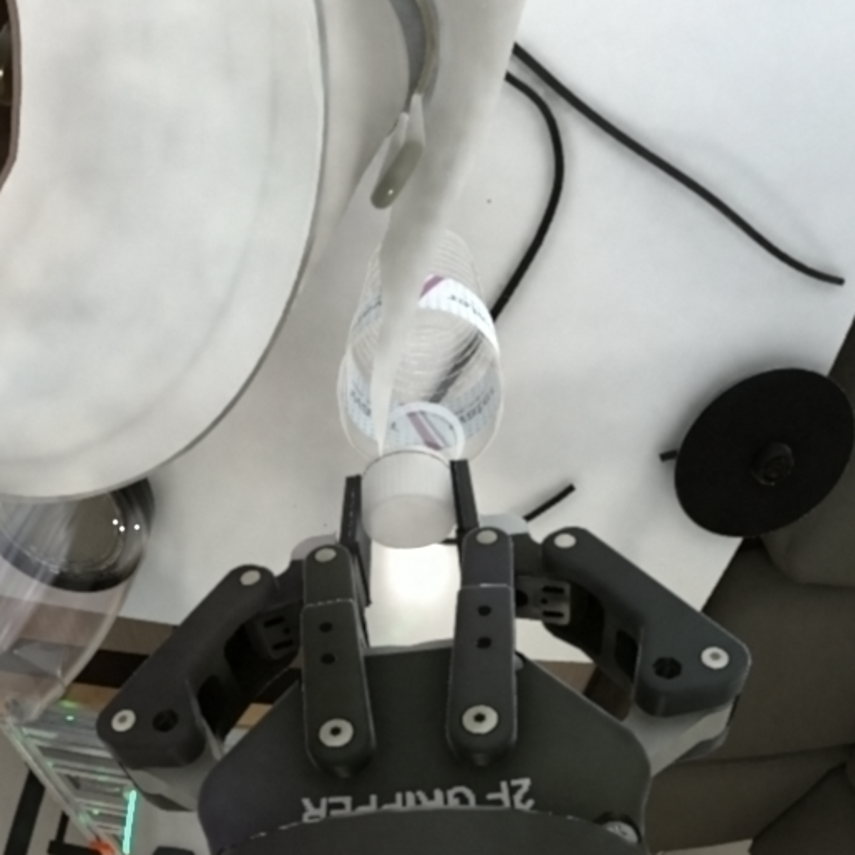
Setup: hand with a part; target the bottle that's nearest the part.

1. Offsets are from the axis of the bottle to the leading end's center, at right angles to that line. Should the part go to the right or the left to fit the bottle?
It should go to the right.

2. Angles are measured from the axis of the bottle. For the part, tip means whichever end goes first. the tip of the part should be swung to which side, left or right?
right

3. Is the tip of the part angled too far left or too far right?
Too far left

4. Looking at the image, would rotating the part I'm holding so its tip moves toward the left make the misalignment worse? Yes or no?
Yes

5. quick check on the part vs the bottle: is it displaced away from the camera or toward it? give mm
toward the camera, 2 mm

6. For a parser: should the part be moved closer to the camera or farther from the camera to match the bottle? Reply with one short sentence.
It should be moved farther from the camera.

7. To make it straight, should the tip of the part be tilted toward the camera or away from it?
The tip should be tilted 11° away from the camera.
